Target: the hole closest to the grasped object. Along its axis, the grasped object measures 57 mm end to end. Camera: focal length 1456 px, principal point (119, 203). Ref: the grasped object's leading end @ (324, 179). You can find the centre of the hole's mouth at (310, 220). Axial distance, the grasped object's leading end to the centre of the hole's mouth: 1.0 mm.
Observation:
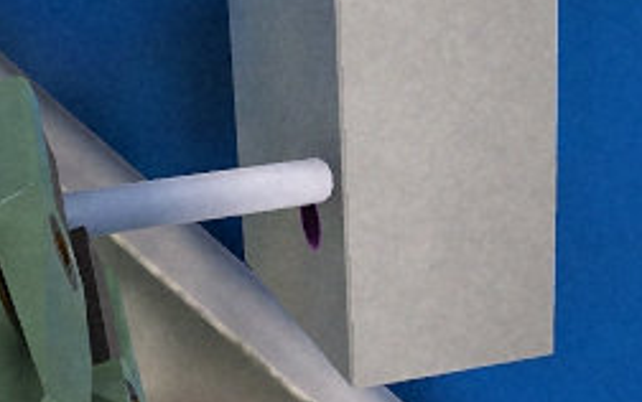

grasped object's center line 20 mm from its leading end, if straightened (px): (180, 201)

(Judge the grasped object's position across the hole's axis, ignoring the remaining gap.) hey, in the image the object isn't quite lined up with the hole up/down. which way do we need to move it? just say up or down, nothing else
down

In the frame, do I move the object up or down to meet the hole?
down
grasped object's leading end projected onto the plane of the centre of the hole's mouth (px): (332, 178)

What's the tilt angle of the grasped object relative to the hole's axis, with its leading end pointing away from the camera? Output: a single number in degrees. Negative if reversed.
11.7
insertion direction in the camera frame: [0.97, -0.15, 0.17]

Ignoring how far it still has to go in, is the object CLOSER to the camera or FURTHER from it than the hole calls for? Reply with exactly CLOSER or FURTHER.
CLOSER

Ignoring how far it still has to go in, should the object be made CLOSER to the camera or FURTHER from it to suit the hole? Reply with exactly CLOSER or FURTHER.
FURTHER
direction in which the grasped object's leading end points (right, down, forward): [0.92, -0.12, 0.36]

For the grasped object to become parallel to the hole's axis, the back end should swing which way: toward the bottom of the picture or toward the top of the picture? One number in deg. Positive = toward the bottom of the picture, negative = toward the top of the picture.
1.1
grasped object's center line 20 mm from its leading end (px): (189, 196)
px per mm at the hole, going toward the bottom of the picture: 7.0
